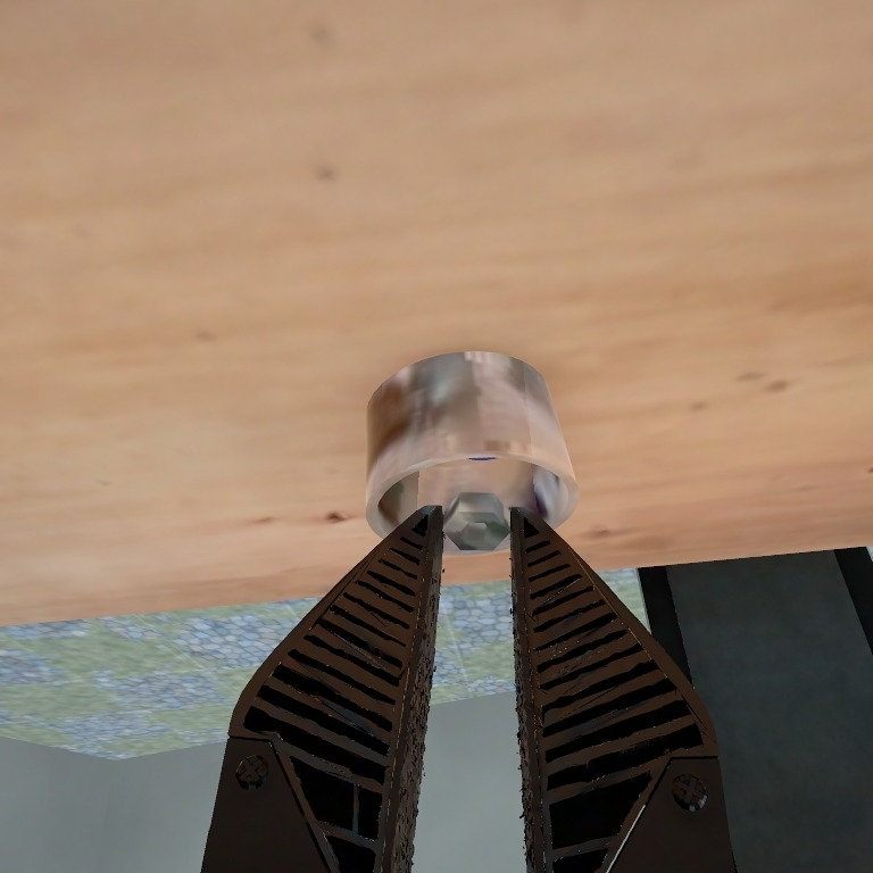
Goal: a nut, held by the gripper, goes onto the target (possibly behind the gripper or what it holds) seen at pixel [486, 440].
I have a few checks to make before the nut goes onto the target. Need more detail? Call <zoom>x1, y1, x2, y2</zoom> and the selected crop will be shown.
<zoom>380, 380, 550, 550</zoom>
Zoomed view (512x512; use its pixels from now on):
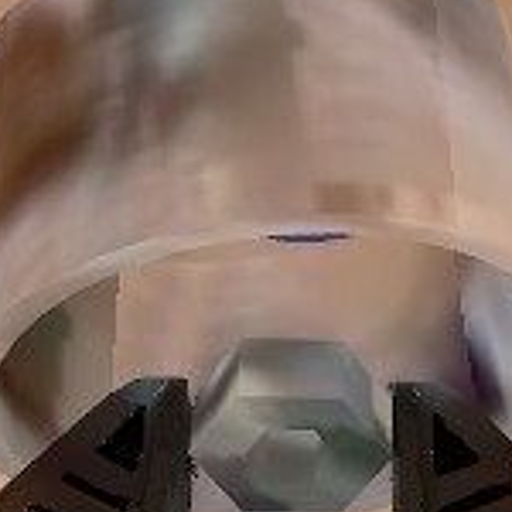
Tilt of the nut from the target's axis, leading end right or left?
Right
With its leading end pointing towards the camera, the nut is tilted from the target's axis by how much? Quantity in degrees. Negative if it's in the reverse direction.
-14
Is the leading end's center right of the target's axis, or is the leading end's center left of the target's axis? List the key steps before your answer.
Leading end at (292,398), target at (319,183)
Gap along the axis ≈ 17.2 mm
Pushed straight on, it lands at (272,181)
Its miss has a component of 46.8 px left
Scale that way ≈ 14.29 px/mm
Offset = 46.8 / 14.29 = 3.3 mm
Answer: Left
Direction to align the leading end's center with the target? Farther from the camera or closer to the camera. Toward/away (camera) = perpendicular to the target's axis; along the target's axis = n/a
Farther
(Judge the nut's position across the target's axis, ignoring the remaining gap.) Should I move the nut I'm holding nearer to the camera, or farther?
I should move it farther.
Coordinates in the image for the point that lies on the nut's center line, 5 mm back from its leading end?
(290,456)
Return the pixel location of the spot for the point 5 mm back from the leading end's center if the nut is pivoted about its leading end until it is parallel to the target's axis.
(298,467)
